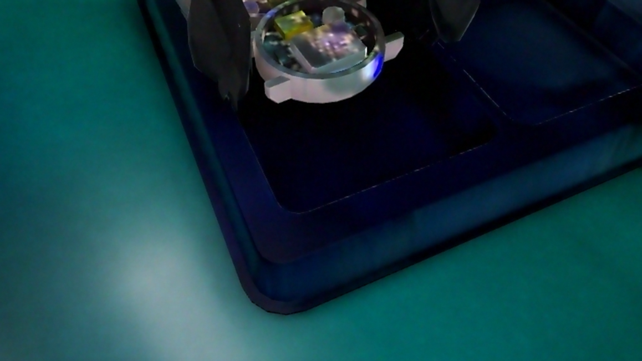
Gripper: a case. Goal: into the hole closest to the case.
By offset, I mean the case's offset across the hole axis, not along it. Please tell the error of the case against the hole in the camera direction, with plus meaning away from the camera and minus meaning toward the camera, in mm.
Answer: +11.6 mm
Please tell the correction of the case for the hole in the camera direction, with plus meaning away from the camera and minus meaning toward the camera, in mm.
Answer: -11.6 mm
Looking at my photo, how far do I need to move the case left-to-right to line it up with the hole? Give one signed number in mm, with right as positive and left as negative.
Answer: +7.7 mm
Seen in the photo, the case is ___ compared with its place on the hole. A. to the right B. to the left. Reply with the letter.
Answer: B
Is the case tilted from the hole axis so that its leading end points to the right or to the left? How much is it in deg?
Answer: Left, 0.8 degrees
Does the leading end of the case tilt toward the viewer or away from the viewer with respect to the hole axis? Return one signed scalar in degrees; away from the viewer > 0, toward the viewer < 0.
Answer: 1.7
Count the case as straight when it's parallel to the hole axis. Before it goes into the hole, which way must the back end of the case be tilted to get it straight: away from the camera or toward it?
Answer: The back end must be tilted 1.7° away from the camera.
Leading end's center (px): (319, 61)
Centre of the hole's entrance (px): (346, 94)
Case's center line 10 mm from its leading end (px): (319, 33)
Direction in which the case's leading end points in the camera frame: [0.01, 0.57, 0.82]
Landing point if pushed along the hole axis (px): (319, 67)
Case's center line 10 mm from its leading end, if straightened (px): (318, 32)
